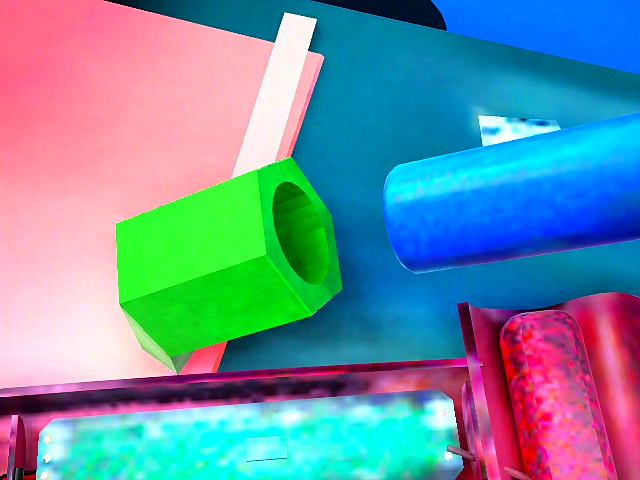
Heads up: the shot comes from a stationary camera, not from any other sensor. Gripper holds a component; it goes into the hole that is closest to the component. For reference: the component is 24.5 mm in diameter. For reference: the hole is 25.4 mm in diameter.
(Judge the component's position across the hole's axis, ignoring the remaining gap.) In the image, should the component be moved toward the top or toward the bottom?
Top
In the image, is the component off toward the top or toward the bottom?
Bottom
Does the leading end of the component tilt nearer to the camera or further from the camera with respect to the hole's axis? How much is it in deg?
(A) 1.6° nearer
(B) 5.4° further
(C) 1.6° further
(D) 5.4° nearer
C
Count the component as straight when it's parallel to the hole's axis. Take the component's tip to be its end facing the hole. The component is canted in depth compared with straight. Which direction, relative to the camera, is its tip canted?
Away from the camera
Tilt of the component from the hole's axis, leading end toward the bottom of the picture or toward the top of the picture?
up
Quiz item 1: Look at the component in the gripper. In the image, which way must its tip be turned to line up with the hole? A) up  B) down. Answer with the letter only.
B
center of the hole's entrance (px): (301, 232)
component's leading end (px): (401, 220)
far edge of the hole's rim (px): (323, 226)
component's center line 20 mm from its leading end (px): (487, 204)
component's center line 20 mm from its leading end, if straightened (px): (485, 193)
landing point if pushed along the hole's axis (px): (307, 251)
